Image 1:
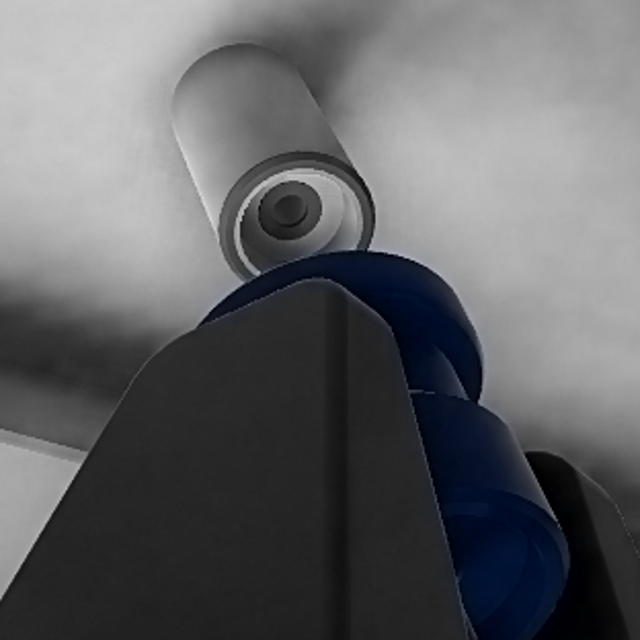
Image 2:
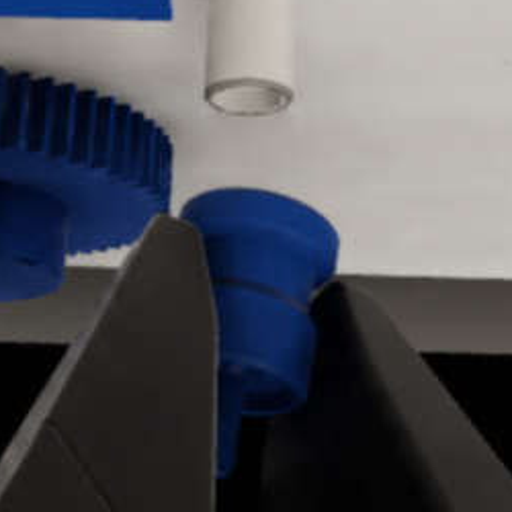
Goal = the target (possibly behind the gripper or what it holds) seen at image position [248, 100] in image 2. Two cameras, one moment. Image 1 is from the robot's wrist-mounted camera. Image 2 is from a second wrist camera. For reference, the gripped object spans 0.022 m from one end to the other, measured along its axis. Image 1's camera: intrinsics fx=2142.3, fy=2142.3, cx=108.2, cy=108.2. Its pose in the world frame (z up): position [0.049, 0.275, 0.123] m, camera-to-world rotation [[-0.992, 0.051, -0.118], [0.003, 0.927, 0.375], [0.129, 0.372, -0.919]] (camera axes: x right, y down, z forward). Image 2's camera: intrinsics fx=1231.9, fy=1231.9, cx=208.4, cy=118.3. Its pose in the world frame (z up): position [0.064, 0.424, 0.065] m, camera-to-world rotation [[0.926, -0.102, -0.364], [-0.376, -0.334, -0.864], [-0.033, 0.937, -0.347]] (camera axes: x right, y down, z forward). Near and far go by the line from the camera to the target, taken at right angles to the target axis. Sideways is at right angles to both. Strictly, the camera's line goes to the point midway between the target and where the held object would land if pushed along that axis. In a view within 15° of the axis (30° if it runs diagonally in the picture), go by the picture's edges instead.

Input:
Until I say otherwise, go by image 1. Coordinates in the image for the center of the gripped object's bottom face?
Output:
(317, 362)
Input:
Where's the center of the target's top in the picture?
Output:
(298, 228)
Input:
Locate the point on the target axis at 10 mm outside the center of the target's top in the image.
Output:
(342, 316)
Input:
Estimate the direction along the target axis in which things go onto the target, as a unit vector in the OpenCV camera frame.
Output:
[-0.13, -0.37, 0.92]
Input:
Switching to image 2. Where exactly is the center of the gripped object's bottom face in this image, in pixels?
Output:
(259, 226)
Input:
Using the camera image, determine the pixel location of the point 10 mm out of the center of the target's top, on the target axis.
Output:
(245, 203)
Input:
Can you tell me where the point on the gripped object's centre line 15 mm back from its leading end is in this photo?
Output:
(226, 385)
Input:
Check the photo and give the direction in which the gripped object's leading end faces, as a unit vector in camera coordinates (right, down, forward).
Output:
[0.20, -0.83, 0.52]
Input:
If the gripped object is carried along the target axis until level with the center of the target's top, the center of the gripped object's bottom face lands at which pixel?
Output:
(262, 95)
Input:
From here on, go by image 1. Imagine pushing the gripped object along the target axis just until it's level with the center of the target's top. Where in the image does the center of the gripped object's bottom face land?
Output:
(265, 247)
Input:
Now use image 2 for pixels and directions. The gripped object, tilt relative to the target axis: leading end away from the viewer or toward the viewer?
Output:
Away
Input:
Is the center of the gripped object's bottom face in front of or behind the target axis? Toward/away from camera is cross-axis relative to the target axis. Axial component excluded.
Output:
In front
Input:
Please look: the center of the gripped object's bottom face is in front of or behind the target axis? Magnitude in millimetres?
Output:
In front, 2 mm
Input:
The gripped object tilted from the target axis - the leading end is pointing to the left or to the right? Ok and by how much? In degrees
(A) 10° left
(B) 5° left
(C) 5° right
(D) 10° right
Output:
D
